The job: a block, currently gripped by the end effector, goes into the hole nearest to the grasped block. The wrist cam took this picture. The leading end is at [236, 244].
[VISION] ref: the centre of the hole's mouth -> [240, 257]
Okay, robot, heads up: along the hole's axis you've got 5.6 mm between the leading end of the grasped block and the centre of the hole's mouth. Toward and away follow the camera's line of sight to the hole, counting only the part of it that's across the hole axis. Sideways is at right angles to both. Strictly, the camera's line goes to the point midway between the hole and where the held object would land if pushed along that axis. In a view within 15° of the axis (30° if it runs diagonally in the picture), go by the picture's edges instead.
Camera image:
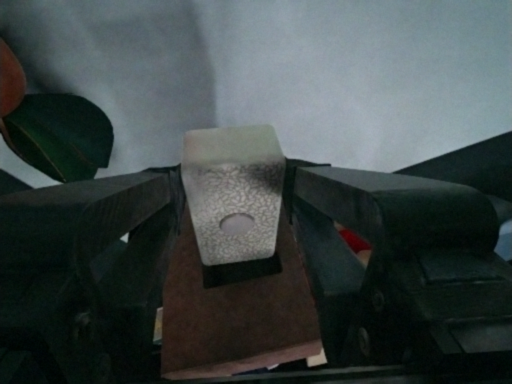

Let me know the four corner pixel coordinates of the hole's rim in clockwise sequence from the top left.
[200, 244], [272, 228], [283, 272], [203, 289]
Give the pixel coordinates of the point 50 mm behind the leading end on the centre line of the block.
[231, 183]
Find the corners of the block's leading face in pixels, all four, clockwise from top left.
[203, 231], [265, 224], [272, 258], [204, 267]
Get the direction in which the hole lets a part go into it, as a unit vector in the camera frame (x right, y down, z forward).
[0.12, 0.60, 0.79]
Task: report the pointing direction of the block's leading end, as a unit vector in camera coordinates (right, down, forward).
[0.00, 0.67, 0.74]
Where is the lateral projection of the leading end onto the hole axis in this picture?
[238, 253]
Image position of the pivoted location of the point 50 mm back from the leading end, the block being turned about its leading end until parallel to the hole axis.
[216, 191]
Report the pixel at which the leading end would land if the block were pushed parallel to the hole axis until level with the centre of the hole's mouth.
[238, 248]
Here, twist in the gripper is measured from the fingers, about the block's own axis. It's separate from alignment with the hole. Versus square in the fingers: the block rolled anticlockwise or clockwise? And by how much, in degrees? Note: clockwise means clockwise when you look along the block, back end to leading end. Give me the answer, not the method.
Anticlockwise, 5 degrees
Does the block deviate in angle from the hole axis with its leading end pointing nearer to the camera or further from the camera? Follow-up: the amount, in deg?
Nearer, 2 degrees
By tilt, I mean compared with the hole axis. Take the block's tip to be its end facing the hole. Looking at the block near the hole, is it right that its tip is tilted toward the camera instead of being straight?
Yes
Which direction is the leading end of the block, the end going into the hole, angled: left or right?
left
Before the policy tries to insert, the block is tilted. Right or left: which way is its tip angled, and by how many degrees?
Left, 8 degrees
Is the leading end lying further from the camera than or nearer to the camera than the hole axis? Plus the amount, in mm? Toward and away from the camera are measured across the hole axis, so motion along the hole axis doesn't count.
Further, 5.5 mm
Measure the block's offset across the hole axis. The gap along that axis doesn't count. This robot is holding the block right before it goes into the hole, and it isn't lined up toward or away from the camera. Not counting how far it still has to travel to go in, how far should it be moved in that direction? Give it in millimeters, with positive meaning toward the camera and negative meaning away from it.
+5.5 mm
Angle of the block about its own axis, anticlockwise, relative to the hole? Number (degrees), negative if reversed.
-1
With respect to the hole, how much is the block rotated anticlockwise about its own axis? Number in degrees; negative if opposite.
-1
